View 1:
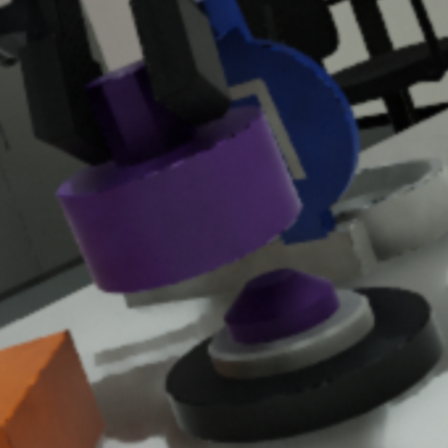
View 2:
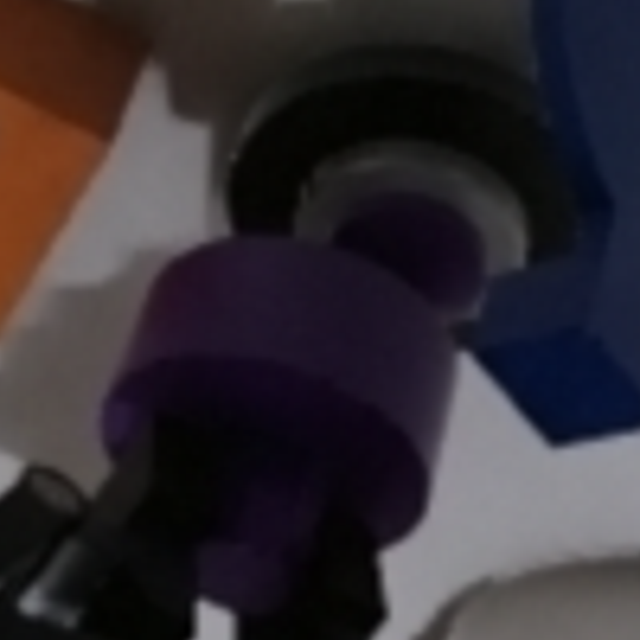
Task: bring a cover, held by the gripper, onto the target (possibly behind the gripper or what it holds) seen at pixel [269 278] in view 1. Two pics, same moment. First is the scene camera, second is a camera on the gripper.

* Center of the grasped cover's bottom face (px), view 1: (197, 244)
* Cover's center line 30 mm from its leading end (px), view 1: (130, 85)
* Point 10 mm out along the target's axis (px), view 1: (249, 225)
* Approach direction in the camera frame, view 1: [0.36, 0.93, 0.05]
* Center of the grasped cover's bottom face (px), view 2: (299, 347)
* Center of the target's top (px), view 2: (398, 295)
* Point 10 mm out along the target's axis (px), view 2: (385, 355)
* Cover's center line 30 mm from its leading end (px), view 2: (234, 555)
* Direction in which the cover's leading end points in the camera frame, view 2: [0.22, -0.64, 0.73]
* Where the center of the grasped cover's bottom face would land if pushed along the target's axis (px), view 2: (315, 283)
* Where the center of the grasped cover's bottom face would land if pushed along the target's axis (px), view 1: (217, 300)
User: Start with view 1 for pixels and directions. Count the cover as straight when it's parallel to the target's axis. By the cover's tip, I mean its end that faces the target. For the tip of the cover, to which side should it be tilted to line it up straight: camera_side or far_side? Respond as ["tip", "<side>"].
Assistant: ["tip", "camera_side"]
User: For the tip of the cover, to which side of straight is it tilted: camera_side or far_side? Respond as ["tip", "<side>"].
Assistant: ["tip", "far_side"]
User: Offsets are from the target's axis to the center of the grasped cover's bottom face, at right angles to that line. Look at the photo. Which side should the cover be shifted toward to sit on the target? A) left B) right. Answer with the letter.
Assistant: B
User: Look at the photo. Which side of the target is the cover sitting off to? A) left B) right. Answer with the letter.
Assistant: A
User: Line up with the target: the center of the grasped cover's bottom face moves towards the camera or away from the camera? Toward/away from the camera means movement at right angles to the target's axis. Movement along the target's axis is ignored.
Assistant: Away
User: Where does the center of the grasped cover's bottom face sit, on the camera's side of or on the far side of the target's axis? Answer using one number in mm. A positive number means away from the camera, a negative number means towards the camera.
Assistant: -2.9
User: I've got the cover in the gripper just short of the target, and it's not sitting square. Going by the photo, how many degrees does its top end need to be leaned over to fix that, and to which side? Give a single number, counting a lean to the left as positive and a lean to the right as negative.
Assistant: -2°
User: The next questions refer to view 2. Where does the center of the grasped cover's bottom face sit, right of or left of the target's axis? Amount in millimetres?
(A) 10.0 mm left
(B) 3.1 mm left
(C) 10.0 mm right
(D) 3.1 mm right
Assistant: A
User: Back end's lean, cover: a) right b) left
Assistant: b
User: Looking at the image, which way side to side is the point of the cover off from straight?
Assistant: Right
